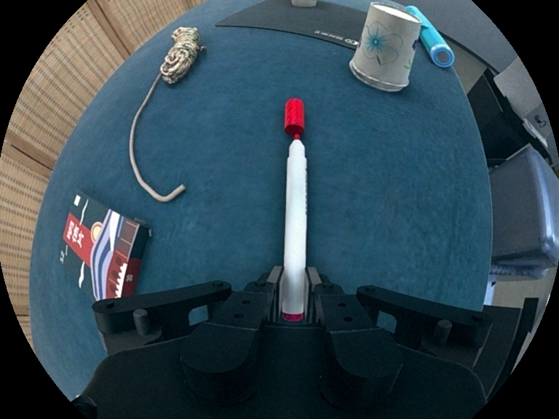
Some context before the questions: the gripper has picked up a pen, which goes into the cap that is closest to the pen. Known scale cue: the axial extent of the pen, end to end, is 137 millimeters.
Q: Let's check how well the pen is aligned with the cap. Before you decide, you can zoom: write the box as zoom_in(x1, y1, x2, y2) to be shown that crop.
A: zoom_in(250, 80, 350, 180)
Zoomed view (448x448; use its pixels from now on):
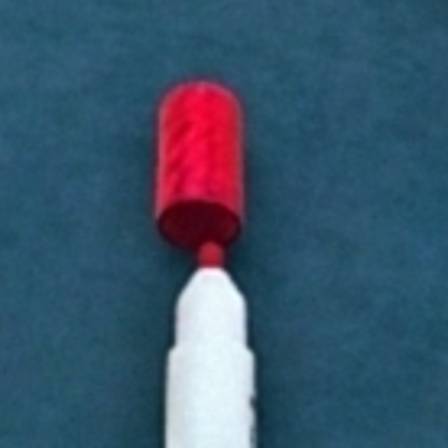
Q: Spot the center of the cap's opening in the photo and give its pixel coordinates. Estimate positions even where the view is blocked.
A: (199, 227)
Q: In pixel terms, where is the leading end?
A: (210, 246)
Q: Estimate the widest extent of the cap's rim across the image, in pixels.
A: 75
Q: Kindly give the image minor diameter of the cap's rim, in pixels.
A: 45
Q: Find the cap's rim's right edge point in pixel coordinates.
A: (236, 228)
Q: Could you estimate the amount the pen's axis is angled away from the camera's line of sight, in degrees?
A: 53
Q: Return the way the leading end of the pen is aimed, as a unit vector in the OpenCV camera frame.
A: [0.04, -0.96, 0.27]
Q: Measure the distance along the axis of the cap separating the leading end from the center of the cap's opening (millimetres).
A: 3
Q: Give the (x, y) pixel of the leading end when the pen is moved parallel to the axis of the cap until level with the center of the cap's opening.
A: (211, 232)
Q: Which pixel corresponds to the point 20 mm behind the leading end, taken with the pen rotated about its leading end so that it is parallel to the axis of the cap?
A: (210, 339)
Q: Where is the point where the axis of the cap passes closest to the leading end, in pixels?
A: (199, 240)
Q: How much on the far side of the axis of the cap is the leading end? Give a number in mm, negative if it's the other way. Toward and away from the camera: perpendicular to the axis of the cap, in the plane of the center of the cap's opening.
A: 1
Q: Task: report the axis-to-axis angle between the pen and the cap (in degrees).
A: 1
